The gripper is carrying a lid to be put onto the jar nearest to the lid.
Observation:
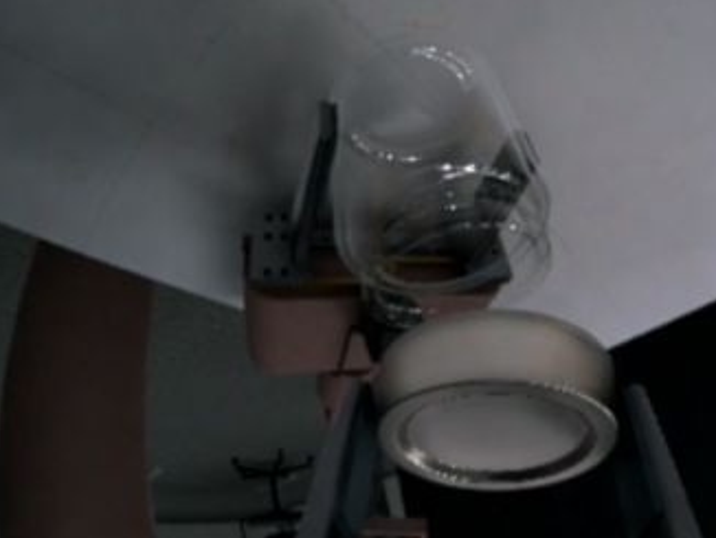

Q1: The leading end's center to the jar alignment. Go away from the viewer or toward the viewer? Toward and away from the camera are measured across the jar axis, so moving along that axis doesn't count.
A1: toward
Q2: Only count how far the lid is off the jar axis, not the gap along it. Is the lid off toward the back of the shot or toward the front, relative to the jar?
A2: Toward the back
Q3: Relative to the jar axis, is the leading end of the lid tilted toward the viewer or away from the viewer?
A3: away
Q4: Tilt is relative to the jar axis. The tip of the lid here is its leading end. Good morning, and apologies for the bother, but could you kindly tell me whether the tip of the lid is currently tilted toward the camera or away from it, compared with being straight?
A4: Away
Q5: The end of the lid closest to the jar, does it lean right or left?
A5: It leans right.
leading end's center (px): (496, 388)
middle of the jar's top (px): (460, 286)
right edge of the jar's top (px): (553, 261)
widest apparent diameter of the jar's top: 192 px
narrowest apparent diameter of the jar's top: 100 px
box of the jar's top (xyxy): [364, 222, 552, 332]
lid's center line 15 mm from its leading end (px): (496, 431)
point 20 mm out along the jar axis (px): (476, 342)
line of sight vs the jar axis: 60°
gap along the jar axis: 32 mm
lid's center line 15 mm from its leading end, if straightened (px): (509, 434)
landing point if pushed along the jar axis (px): (472, 301)
